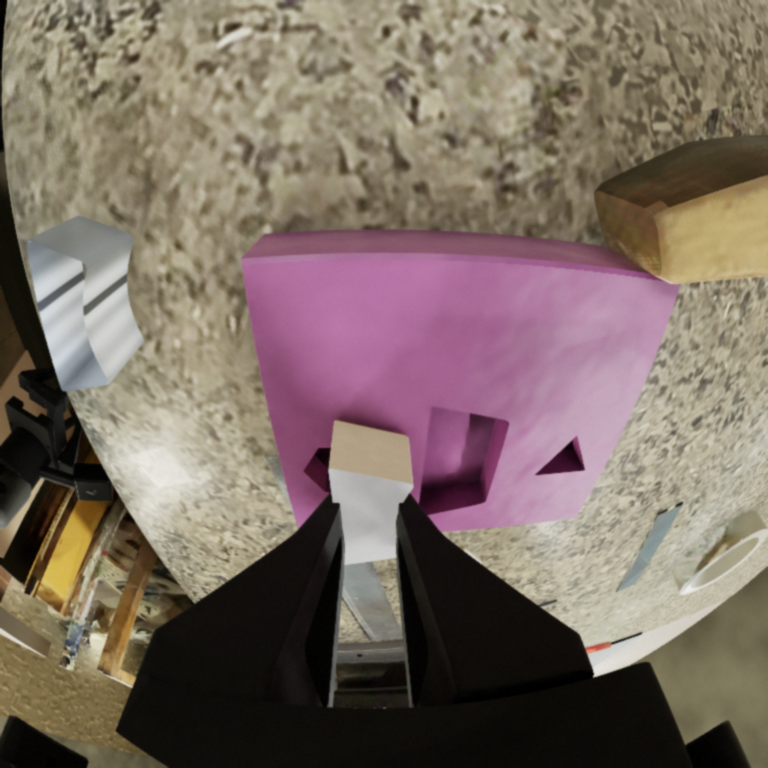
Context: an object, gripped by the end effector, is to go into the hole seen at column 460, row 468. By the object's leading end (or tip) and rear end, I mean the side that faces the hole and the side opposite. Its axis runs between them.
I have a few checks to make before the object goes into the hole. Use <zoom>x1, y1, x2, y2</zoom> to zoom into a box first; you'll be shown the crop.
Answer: <zoom>140, 220, 570, 650</zoom>
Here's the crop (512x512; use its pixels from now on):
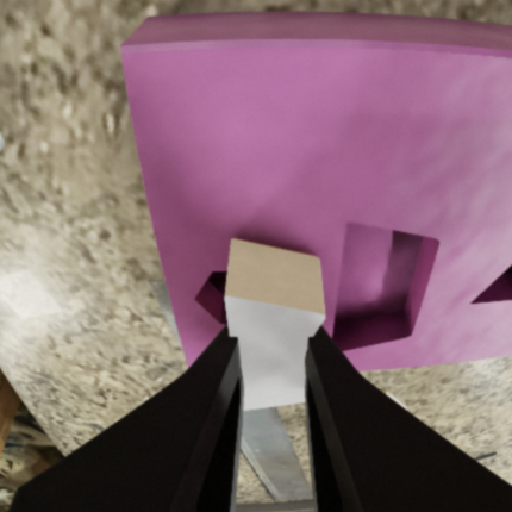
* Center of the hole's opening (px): [382, 295]
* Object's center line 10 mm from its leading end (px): [277, 337]
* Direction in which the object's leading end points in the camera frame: [-0.02, -0.58, 0.82]
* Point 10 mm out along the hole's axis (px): [388, 324]
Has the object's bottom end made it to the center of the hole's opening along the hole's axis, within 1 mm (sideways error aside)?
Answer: Yes
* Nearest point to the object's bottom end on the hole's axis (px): [382, 298]
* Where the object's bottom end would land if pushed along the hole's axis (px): [277, 304]
